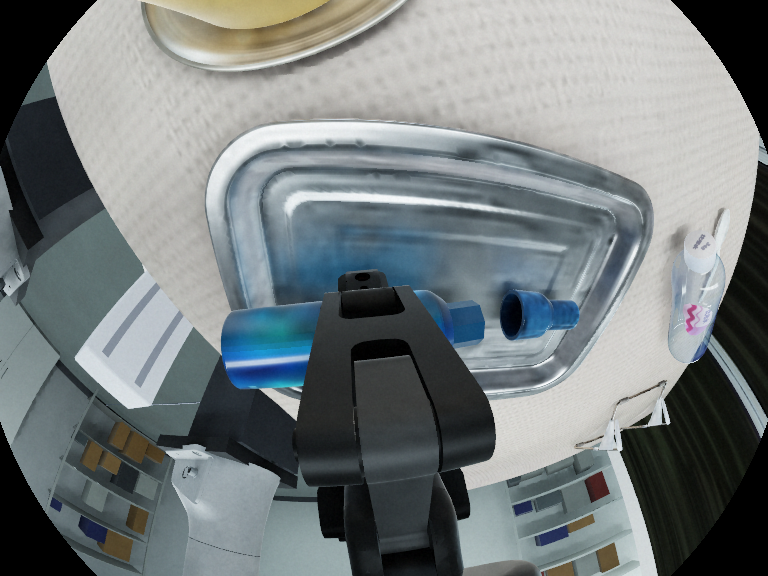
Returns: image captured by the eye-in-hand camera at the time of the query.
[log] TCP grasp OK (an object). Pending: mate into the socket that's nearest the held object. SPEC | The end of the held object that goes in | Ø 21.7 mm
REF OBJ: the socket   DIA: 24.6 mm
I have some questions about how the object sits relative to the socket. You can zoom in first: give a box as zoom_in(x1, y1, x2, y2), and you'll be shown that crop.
zoom_in(430, 250, 580, 400)
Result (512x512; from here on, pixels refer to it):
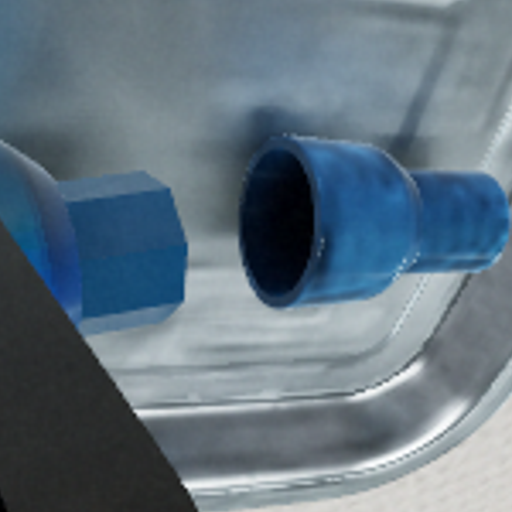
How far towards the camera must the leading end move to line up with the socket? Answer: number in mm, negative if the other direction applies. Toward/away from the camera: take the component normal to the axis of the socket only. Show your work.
Leading end at [154, 246], socket at [276, 222]
Gap along the axis ≈ 24.5 mm
Pushed straight in, it lands at [290, 246]
Its miss has a component of 14.7 px towards the camera
Scale that way ≈ 2.98 px/mm
Offset = 14.7 / 2.98 = 4.9 mm
Final answer: -4.9
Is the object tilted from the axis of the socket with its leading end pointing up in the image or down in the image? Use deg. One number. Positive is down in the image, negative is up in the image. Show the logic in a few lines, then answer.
Leading end at [154, 246]
10 mm back along its center line: [94, 256]
If it were straight, that would be at [93, 246]
The difference has a component of 10.0 px down in the image
At about 6.67 px/mm, that's 10.0 / 6.67 = 1.5 mm
Its tail end leans asin(1.5 / 10) = 9° that way, so its leading end points up in the image
Final answer: -9
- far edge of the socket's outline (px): [242, 223]
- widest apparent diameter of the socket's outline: 149 px
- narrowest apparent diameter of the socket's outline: 71 px
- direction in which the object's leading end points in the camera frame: [0.99, -0.11, 0.13]
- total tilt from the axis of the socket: 9°
